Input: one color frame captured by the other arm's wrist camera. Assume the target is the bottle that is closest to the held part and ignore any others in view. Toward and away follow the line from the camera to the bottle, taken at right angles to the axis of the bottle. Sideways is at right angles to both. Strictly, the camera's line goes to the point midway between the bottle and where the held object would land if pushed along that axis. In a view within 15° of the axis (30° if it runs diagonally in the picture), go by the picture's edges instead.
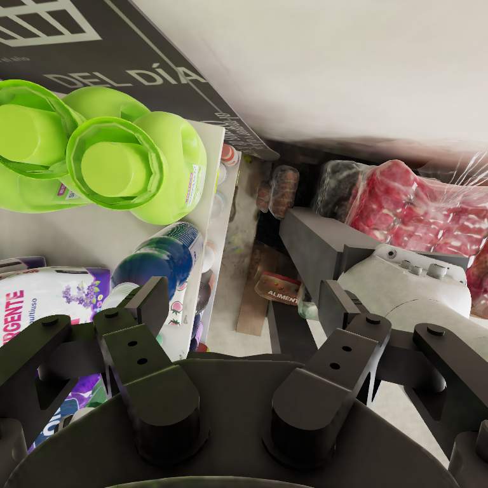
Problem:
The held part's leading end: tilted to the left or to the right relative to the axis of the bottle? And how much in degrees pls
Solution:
10° left

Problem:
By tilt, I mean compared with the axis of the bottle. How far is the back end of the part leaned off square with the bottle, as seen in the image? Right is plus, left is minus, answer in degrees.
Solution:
10°

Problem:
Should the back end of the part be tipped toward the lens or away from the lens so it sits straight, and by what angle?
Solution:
Toward the lens, 9°

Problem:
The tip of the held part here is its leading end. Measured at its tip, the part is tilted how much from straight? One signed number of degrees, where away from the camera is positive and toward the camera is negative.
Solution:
-9°

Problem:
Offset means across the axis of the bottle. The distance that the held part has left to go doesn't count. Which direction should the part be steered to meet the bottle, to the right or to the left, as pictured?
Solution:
It should be steered to the right.

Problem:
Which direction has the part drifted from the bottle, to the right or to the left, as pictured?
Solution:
It has drifted to the left.
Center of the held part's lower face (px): (91, 417)
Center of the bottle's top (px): (97, 412)
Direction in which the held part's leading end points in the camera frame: [-0.04, -0.44, 0.90]
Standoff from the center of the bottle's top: 7.9 mm
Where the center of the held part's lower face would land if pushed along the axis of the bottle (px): (94, 412)
